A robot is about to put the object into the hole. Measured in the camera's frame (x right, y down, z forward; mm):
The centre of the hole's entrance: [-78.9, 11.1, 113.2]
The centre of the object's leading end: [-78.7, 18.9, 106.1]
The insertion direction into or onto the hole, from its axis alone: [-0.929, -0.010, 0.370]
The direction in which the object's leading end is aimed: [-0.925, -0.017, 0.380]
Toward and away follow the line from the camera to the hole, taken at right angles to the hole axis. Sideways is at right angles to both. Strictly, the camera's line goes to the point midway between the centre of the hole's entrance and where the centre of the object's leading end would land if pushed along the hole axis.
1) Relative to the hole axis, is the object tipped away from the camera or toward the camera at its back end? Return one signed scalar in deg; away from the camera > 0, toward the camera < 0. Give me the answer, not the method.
-1
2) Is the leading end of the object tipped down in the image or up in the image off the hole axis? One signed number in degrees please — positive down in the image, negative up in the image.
0
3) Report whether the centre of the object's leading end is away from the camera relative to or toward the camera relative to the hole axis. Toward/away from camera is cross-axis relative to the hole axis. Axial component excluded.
toward
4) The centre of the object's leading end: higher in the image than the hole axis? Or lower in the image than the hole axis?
lower
